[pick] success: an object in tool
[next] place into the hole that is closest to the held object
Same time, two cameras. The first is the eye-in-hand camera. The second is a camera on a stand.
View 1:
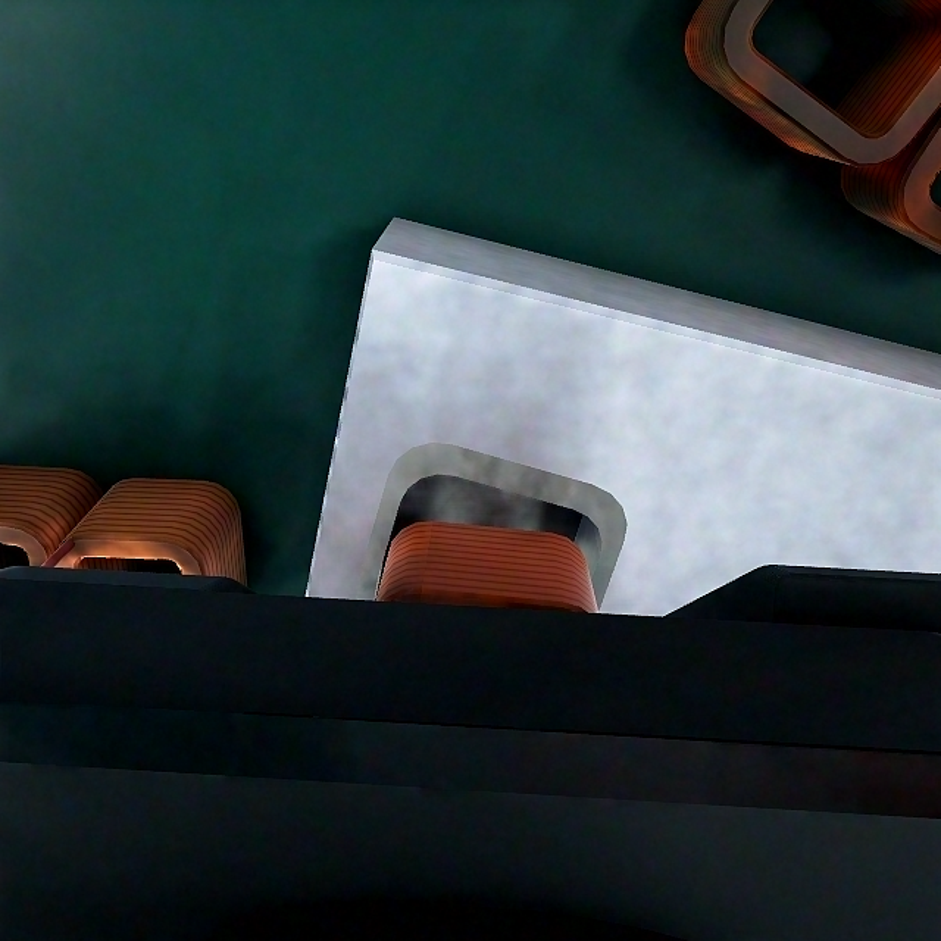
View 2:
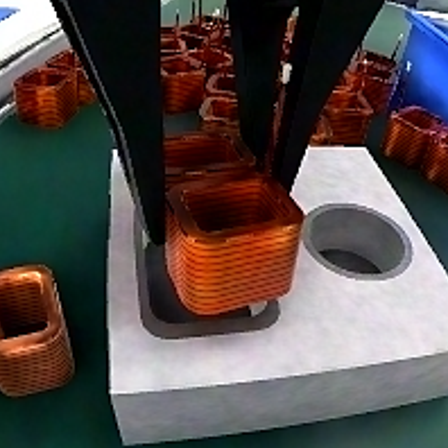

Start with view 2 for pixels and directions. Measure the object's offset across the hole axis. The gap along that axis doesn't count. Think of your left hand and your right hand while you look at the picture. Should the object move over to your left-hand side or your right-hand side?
It should move over to the left-hand side.
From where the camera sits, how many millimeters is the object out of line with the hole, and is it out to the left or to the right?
3.6 mm, to the right
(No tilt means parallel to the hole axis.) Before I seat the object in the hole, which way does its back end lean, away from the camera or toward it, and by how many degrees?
Away from the camera, by 4.2 degrees.
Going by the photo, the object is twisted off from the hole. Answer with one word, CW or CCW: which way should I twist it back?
CW
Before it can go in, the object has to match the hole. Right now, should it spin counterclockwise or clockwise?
clockwise
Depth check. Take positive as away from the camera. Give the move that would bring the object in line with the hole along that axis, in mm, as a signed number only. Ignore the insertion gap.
+2.9
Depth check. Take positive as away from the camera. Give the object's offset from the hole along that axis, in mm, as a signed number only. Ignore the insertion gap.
-2.9
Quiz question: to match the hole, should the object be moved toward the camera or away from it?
Away from it
